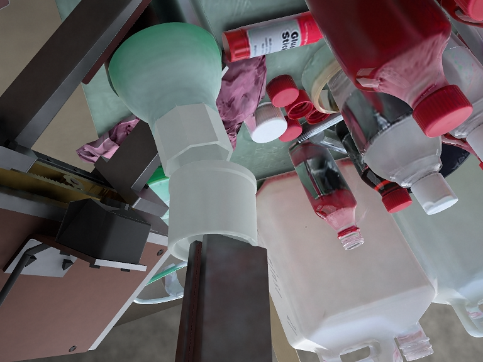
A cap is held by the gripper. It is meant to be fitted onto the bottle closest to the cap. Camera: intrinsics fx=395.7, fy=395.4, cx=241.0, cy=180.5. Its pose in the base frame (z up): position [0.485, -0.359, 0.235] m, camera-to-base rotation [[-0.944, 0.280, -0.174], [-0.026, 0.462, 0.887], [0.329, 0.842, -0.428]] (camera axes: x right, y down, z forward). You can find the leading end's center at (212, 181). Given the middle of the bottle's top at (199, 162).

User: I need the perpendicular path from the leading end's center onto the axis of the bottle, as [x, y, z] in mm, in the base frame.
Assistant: [2.8, -4.1, 0.0]
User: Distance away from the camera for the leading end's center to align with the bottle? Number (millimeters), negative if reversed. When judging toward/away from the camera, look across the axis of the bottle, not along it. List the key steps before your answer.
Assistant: Leading end at (212, 181), bottle at (199, 162)
Gap along the axis ≈ 6.6 mm
Pushed straight on, it lands at (207, 166)
Its miss has a component of 5.9 px further from the camera
Scale that way ≈ 1.36 px/mm
Offset = 5.9 / 1.36 = 4.3 mm
So: -4.3
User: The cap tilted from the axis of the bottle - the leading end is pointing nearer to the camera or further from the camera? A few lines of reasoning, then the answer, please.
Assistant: Leading end at (212, 181)
10 mm back along its center line: (212, 206)
If it were straight, that would be at (221, 205)
The difference has a component of 1.1 px nearer to the camera
At about 1.13 px/mm, that's 1.1 / 1.13 = 1.0 mm
Its rear end leans asin(1.0 / 10) = 6° that way, so its leading end points further from the camera
So: Further
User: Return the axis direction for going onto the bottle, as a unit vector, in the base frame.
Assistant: [0.00, 0.00, -1.00]
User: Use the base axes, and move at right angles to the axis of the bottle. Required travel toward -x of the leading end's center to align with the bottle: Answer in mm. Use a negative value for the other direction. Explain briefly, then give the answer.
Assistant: Move to the right ≈ -2.3 mm, along [-0.99, -0.11, 0.00]
Move further from the camera ≈ -4.3 mm, along [-0.11, 0.99, 0.00]
x: -2.3 × -0.99 + -4.3 × -0.11 = 2.7 mm
So: -2.7
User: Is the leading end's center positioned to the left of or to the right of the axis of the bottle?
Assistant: Right
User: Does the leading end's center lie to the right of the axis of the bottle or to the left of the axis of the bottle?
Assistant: Right
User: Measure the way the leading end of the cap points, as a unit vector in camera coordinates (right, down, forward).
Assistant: [-0.04, -0.85, 0.52]
